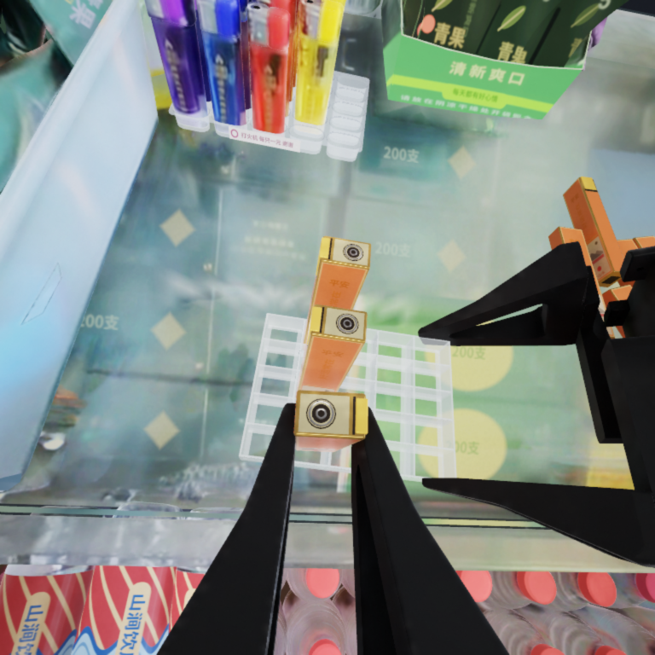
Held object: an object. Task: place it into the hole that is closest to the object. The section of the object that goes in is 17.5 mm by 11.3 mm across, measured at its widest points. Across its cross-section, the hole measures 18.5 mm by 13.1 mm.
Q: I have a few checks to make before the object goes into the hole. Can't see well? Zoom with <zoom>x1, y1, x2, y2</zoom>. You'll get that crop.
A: <zoom>270, 390, 370, 490</zoom>
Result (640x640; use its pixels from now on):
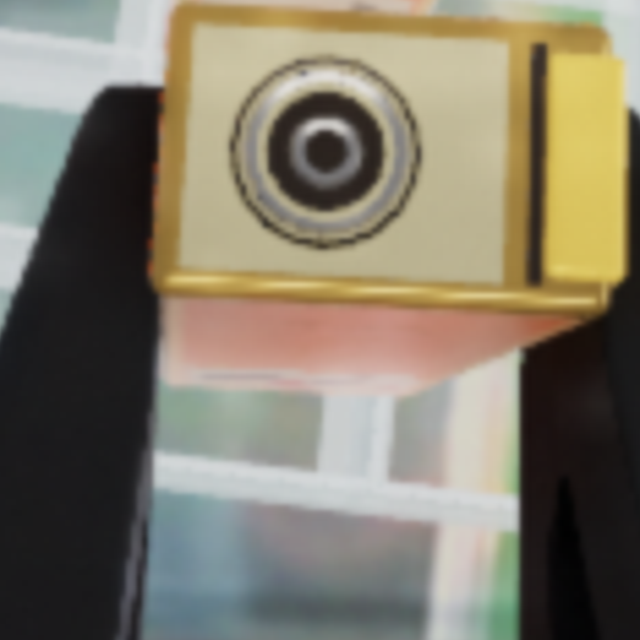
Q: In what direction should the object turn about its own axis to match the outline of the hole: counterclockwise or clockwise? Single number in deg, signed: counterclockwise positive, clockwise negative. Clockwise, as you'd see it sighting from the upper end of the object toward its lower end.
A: -4
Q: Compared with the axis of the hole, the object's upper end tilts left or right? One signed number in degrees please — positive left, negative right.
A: 4
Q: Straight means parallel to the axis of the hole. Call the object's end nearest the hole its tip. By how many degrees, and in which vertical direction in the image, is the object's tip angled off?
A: 5° up
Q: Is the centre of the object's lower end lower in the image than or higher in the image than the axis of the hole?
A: Higher
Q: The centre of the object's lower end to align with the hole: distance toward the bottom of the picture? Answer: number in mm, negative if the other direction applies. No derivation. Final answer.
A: 4
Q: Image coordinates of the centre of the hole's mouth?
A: (246, 364)
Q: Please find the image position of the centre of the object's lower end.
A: (291, 307)
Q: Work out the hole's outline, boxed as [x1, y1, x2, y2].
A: [99, 252, 387, 478]
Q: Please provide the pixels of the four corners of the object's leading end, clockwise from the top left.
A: (171, 218), (419, 231), (414, 398), (159, 385)
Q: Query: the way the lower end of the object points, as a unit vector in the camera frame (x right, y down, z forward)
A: [-0.07, 0.35, 0.94]
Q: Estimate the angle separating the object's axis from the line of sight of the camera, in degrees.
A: 5°
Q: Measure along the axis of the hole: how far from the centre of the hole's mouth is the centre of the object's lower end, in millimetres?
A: Unclear from nearly end-on: probably 0 to 4 mm. A look from the side would settle it.
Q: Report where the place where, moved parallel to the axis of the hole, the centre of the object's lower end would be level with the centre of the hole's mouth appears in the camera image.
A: (289, 310)
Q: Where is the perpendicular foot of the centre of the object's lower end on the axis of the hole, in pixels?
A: (248, 360)
